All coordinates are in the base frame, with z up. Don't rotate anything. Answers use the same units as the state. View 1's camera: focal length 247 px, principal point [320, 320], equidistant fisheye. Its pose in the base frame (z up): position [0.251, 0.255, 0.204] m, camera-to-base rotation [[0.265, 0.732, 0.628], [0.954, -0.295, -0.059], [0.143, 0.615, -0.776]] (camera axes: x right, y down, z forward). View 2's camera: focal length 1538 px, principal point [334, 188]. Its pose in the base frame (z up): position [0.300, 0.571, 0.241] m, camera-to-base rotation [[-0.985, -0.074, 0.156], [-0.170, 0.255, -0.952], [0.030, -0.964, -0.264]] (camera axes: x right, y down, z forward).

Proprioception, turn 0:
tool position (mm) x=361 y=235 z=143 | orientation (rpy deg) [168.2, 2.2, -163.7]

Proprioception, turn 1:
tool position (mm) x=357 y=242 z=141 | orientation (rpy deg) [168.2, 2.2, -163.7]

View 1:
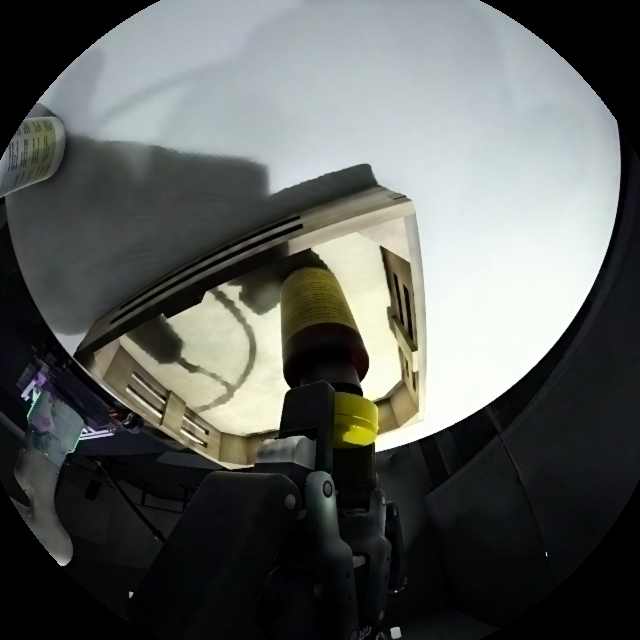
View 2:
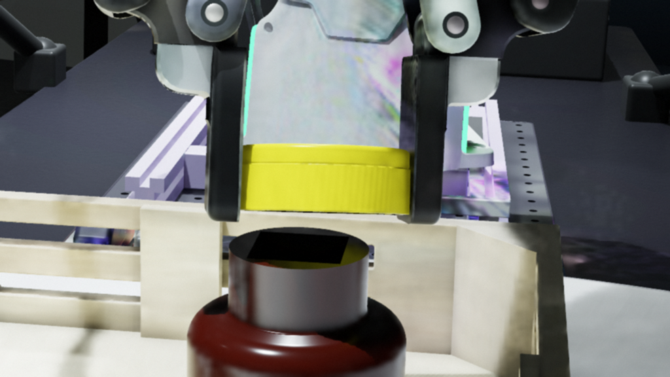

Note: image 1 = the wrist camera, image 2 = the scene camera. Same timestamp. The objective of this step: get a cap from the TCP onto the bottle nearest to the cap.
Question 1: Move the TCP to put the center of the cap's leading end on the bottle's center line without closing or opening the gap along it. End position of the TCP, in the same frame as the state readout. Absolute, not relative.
x=362 y=241 z=141
